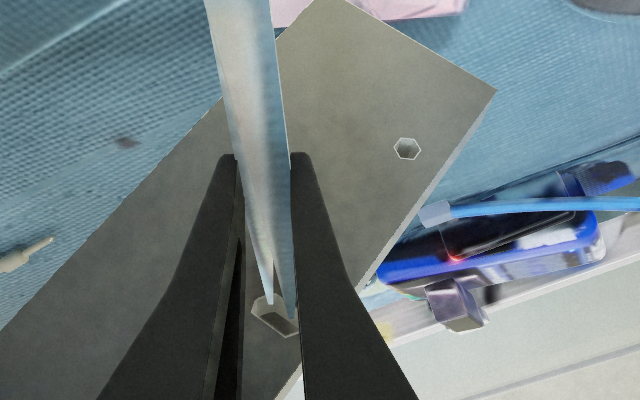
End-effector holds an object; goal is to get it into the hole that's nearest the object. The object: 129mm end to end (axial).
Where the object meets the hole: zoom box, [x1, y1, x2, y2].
[210, 230, 330, 350]
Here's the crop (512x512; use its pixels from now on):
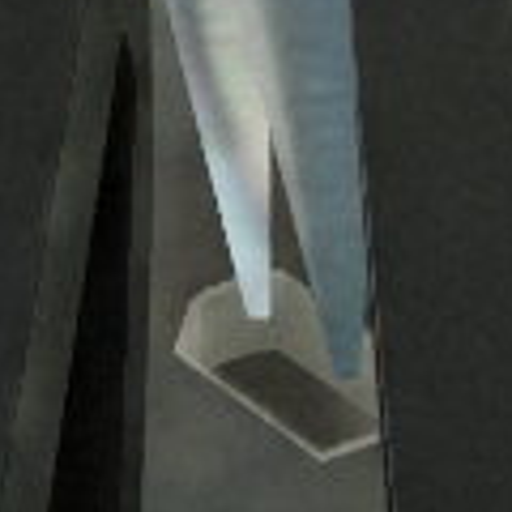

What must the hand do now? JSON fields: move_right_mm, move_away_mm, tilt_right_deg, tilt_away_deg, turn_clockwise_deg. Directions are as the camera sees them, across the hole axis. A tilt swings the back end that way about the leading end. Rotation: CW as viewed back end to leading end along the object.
{"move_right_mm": 0.0, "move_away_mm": 0.1, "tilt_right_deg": 4, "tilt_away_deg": -1, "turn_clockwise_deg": 0}

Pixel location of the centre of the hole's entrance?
x=302, y=364

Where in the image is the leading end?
x=303, y=341

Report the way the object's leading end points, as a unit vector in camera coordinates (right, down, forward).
[0.00, 0.46, 0.89]

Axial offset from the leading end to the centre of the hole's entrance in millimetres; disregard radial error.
5.5 mm

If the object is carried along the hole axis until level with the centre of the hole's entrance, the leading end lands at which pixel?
x=301, y=366

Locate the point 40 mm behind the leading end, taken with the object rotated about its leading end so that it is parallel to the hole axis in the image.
x=323, y=114
